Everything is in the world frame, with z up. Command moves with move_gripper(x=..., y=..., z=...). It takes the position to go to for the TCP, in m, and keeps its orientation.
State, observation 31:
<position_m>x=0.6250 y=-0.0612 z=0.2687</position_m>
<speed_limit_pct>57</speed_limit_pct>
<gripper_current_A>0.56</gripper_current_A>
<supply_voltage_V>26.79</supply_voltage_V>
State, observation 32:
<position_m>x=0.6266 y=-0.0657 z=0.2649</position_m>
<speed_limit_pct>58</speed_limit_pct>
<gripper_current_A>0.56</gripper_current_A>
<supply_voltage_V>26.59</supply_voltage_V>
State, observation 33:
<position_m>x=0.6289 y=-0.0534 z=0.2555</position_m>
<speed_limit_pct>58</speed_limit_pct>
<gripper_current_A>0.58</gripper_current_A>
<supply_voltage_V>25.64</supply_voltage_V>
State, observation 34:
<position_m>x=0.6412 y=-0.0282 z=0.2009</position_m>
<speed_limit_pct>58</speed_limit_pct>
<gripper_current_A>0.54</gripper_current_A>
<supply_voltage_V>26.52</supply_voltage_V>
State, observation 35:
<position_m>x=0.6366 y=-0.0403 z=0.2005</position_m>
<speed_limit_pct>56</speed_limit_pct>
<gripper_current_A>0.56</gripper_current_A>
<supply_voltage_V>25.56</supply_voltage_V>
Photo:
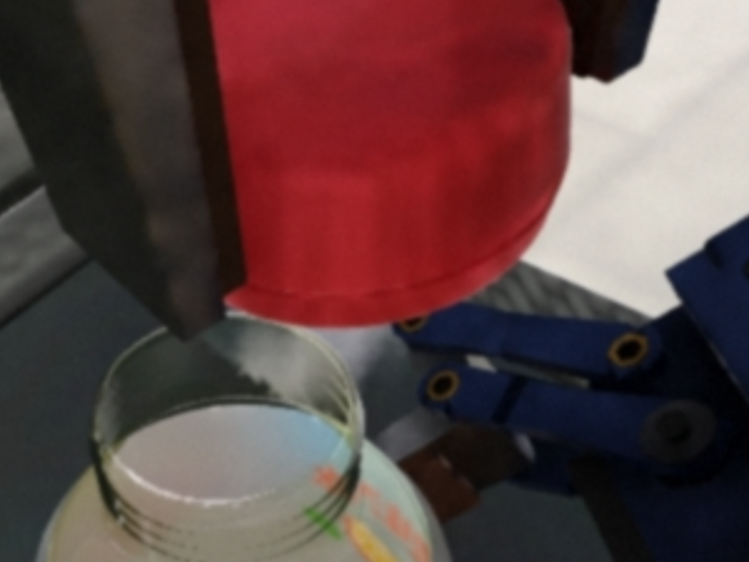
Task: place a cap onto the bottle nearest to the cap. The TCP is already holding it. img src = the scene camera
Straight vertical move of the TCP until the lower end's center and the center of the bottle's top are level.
move_gripper(x=0.6366, y=-0.0403, z=0.1820)
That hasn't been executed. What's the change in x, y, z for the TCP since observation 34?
x=-0.0046 y=-0.0121 z=-0.0004
